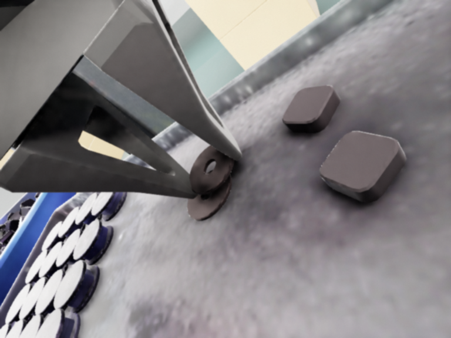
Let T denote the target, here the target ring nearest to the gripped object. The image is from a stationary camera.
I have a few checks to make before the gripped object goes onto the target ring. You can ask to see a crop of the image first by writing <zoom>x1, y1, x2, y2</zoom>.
<zoom>150, 90, 320, 260</zoom>
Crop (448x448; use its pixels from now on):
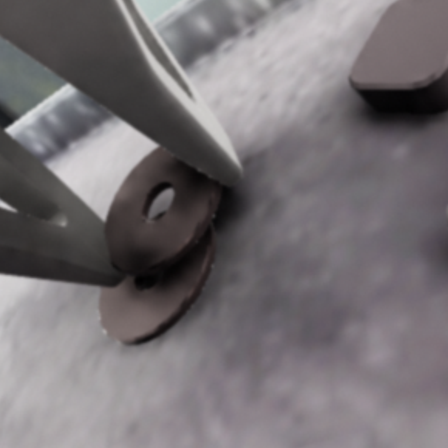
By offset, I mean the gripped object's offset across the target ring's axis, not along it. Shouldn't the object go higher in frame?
No
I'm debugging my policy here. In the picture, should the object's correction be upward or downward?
Downward
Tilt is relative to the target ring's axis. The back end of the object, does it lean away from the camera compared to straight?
No
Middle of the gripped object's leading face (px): (164, 207)
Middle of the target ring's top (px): (151, 270)
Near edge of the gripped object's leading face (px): (205, 233)
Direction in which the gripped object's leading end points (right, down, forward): [0.64, 0.47, 0.60]
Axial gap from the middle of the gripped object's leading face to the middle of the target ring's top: 4.3 mm
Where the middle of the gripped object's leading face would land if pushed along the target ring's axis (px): (180, 219)
